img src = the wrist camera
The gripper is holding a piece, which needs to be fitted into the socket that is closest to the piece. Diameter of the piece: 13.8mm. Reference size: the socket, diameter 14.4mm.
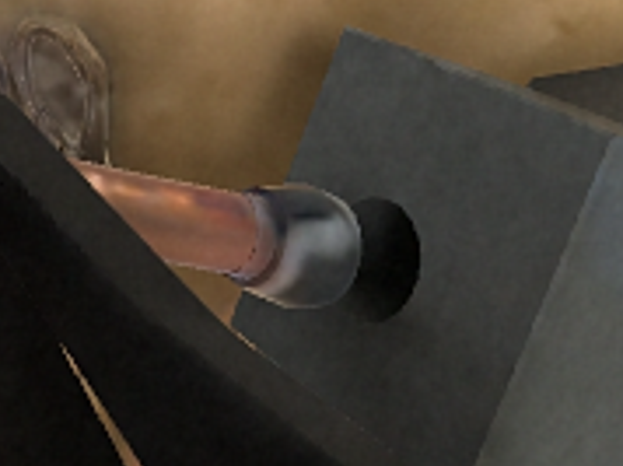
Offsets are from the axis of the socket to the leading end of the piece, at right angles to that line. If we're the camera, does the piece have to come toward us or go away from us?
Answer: toward us
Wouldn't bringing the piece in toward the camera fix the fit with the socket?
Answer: Yes
